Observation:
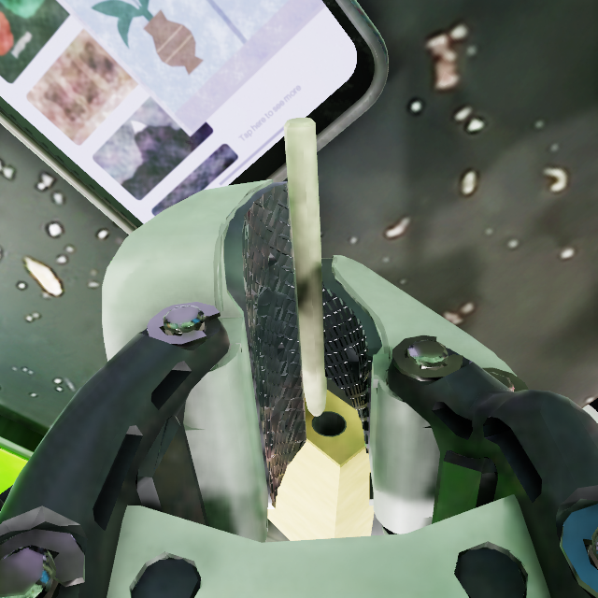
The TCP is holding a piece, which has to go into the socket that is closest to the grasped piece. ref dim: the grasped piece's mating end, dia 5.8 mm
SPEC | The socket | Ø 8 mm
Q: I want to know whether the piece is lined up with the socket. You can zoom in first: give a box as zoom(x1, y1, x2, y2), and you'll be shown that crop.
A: zoom(230, 320, 400, 490)
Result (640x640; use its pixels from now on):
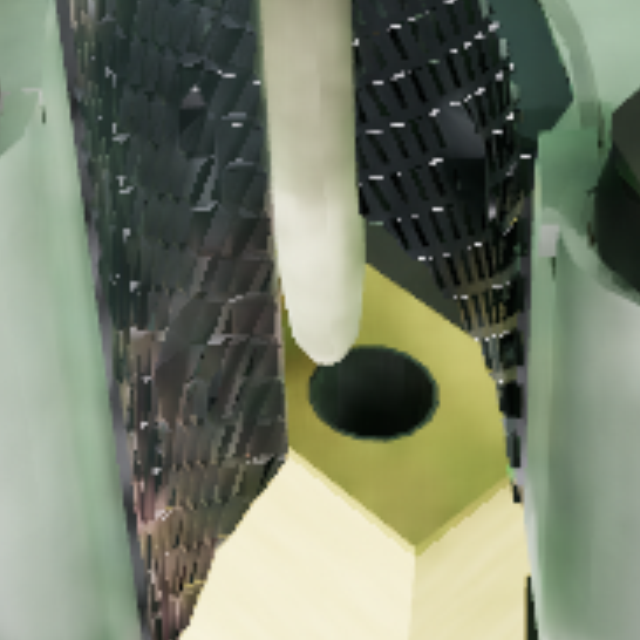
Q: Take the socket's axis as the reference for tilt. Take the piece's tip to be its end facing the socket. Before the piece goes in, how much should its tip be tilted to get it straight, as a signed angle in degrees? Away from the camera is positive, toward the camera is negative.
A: +2°
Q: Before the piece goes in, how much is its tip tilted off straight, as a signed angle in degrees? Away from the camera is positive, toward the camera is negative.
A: -2°
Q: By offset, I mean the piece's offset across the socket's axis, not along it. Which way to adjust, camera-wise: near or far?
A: Near.
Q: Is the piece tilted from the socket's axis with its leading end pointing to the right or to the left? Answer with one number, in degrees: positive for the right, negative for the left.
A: 5
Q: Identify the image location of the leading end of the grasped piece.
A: [327, 354]
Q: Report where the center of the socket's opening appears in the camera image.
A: [373, 392]
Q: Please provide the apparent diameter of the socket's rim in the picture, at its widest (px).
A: 121 px
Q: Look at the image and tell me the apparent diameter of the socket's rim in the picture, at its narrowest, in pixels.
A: 88 px
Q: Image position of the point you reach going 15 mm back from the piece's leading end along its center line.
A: [316, 174]
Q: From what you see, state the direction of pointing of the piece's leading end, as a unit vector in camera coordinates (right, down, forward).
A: [0.06, 0.86, 0.51]
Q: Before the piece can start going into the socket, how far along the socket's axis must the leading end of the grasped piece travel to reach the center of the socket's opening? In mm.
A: 1.9 mm
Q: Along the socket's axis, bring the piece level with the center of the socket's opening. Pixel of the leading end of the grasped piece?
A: [326, 374]
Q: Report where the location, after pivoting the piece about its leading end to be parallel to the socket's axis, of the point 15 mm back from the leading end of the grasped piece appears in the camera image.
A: [335, 180]
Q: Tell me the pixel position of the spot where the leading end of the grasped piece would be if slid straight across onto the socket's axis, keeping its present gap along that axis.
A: [374, 371]
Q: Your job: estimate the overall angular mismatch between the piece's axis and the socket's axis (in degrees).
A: 5 degrees
